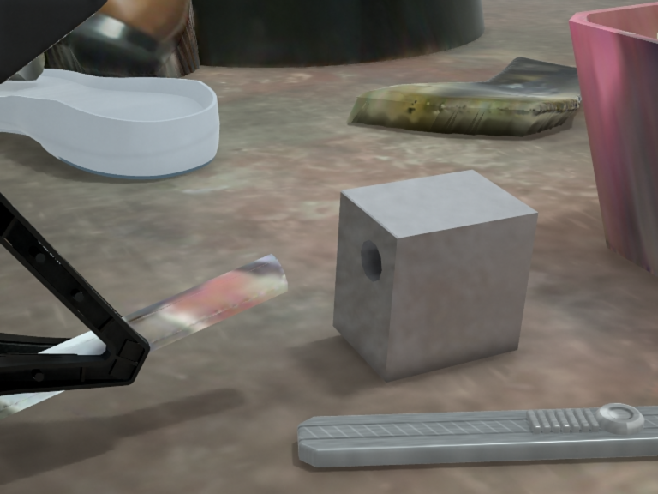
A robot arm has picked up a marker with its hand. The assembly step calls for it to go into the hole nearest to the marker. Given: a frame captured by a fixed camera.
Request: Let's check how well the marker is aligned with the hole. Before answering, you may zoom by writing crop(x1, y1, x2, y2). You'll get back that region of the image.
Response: crop(110, 70, 470, 430)
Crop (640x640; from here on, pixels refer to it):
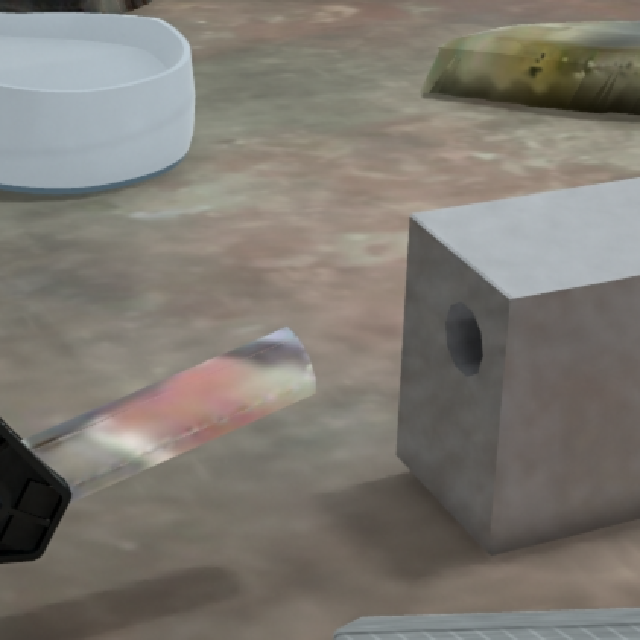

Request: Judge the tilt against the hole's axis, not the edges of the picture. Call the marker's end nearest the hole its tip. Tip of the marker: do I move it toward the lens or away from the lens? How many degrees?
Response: Away from the lens, 4°

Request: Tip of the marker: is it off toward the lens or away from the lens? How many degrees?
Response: Toward the lens, 4°

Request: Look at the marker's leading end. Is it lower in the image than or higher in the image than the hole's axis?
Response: Higher

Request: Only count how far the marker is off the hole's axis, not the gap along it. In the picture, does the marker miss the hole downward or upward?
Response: It misses upward in the picture.

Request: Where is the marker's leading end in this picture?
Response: (298, 361)

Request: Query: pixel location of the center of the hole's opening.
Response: (463, 339)

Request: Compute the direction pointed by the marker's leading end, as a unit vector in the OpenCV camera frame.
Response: [0.86, -0.37, 0.35]

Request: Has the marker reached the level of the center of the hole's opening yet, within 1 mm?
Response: No

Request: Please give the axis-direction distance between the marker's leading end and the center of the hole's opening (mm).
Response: 34.7 mm

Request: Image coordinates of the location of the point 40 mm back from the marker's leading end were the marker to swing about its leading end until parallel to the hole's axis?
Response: (91, 400)

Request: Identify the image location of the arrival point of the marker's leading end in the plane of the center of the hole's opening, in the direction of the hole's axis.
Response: (462, 330)
